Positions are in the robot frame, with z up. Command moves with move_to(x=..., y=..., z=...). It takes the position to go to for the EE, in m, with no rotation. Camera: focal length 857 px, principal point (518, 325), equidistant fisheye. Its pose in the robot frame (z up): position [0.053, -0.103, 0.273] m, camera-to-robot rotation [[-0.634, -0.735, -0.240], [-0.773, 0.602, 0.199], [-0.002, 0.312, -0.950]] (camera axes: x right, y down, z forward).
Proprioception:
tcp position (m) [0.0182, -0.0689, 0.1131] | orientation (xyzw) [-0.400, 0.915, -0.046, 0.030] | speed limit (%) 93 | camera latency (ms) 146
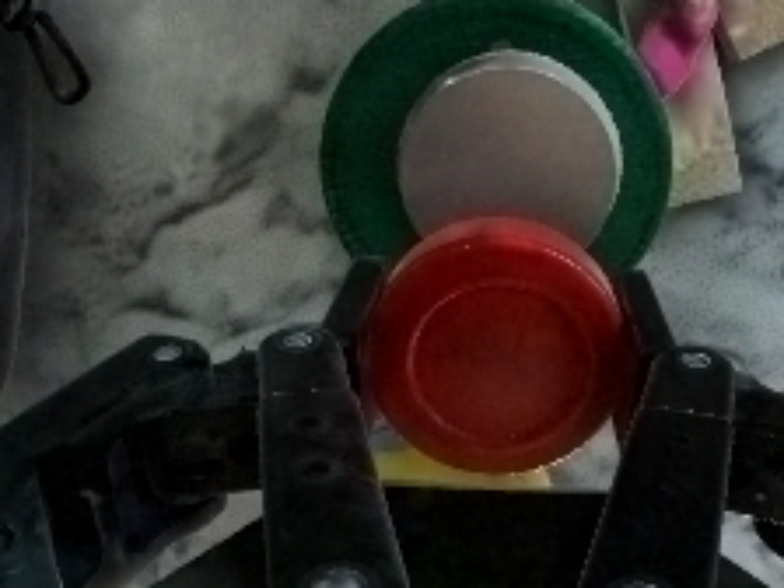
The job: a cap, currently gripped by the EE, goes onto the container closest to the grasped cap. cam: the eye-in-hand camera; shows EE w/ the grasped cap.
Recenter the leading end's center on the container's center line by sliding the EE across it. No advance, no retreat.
move_to(x=0.0380, y=-0.0875, z=0.1131)
